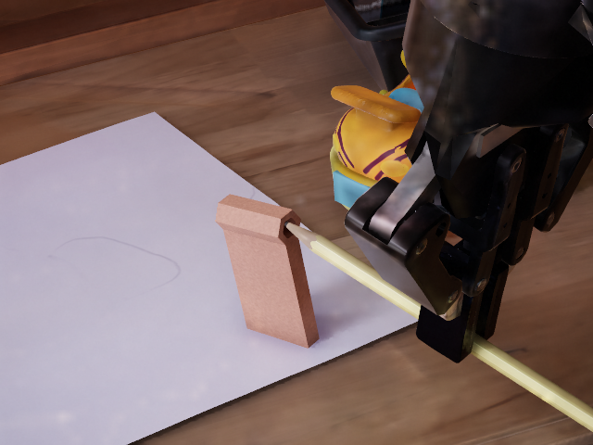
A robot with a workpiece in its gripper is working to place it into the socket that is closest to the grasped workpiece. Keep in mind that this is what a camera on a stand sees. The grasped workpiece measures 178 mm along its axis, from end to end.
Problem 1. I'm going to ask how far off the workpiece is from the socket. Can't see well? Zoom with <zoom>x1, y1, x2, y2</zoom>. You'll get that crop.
<zoom>250, 160, 360, 270</zoom>
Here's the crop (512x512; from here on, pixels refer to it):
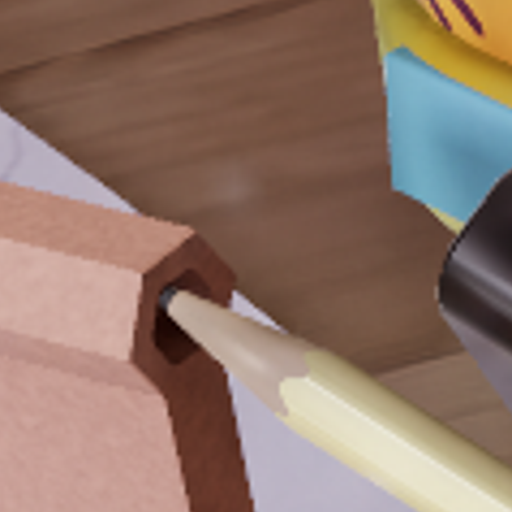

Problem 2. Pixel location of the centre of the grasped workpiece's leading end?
(163, 294)

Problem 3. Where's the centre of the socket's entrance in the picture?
(183, 317)

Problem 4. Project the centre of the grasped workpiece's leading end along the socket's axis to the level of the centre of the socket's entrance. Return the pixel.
(149, 290)

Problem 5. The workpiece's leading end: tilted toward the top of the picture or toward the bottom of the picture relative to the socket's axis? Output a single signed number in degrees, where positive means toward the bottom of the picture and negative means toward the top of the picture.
-16

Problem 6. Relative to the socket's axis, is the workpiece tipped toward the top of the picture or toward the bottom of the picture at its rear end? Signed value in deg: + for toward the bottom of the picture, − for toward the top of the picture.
16

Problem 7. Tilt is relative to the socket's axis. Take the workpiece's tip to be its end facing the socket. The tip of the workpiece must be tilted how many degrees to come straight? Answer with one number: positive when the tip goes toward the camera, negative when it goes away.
-10°

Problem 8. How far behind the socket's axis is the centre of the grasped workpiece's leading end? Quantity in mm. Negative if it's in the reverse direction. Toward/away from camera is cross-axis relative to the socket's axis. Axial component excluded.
-5

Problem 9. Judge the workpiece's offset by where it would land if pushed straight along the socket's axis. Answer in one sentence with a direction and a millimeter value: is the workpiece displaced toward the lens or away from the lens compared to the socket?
It is displaced 5 mm toward the lens.

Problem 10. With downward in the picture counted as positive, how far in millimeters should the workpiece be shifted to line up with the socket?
+1 mm

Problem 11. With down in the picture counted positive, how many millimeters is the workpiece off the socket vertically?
-1 mm
